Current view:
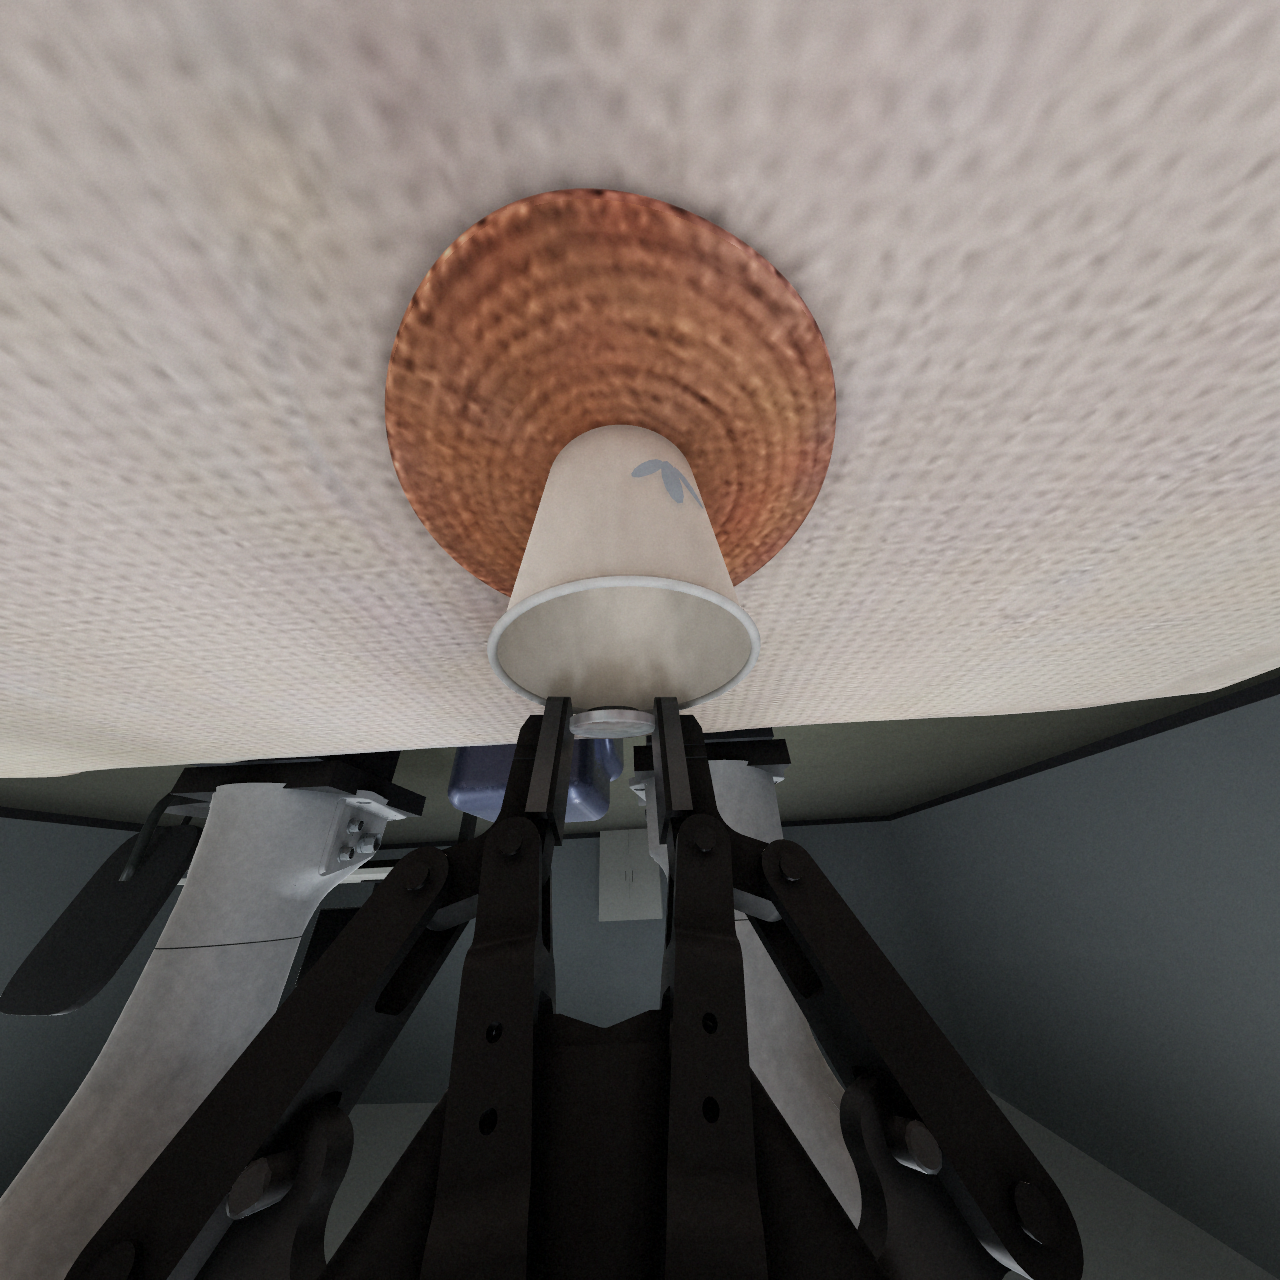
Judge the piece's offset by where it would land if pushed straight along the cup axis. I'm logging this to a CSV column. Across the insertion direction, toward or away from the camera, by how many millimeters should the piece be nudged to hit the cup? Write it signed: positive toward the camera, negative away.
25
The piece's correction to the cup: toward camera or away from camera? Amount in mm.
Toward camera, 25 mm.
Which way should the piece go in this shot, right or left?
It should go right.
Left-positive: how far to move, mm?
-4 mm
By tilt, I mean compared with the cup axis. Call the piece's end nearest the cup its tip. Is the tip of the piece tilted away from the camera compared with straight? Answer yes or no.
no
